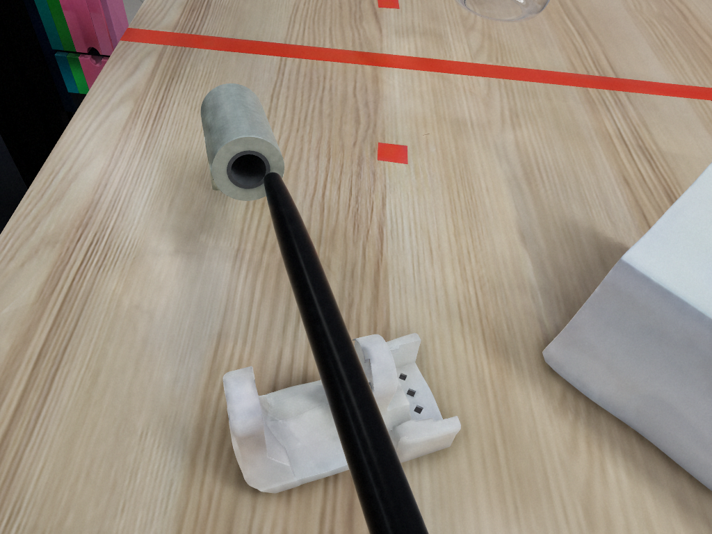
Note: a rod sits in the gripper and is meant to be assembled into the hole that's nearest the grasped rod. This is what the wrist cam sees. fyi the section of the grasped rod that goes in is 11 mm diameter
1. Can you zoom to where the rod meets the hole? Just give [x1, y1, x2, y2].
[220, 120, 330, 230]
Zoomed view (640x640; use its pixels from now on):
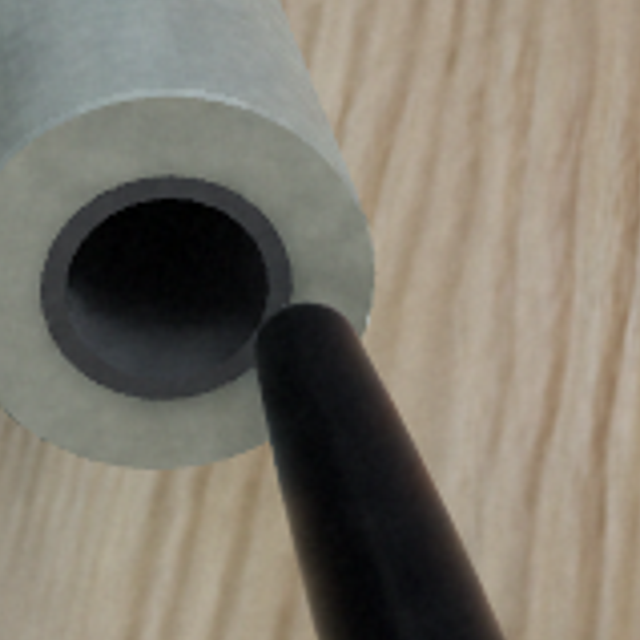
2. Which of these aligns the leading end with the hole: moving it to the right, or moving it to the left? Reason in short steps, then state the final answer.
Leading end at x=299, y=332, hole at x=167, y=290
Gap along the axis ≈ 15.0 mm
Pushed straight in, it lands at x=265, y=231
Its miss has a component of 110.5 px to the right
Scale that way ≈ 13.54 px/mm
Offset = 110.5 / 13.54 = 8.2 mm
So: Left
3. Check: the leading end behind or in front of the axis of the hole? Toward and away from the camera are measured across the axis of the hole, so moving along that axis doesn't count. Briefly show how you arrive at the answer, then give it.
Leading end at x=299, y=332, hole at x=167, y=290
Gap along the axis ≈ 15.0 mm
Pushed straight in, it lands at x=265, y=231
Its miss has a component of 29.8 px toward the viewer
Scale that way ≈ 12.13 px/mm
Offset = 29.8 / 12.13 = 2.5 mm
So: In front
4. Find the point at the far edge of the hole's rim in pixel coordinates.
x=195, y=374
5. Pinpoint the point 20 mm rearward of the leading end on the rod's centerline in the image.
x=354, y=488
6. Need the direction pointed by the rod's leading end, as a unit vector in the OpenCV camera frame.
[-0.30, -0.64, 0.71]
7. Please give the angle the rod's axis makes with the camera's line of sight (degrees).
32 degrees
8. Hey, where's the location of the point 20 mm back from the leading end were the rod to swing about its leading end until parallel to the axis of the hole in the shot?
x=352, y=483
